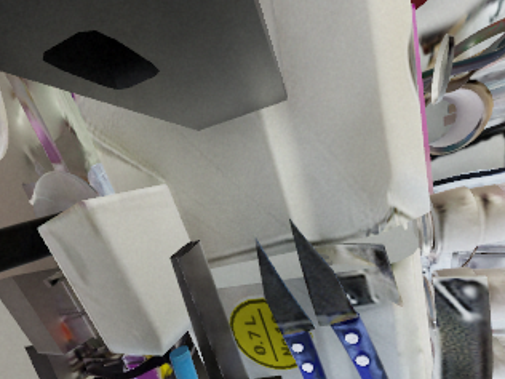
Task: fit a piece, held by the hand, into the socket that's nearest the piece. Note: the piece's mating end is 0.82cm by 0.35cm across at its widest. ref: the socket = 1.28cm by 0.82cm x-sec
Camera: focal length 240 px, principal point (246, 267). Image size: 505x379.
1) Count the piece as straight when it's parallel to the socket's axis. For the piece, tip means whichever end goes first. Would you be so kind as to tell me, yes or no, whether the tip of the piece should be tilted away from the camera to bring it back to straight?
Yes
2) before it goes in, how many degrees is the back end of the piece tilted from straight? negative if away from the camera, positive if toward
-4°
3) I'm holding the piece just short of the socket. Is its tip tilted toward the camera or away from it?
Toward the camera.
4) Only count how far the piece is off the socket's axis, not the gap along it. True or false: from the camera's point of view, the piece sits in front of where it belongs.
False
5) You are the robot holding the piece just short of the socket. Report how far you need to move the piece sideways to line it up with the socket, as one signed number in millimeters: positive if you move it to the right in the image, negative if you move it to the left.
-2 mm
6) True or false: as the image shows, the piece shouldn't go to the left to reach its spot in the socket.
False
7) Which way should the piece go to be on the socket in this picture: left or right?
left
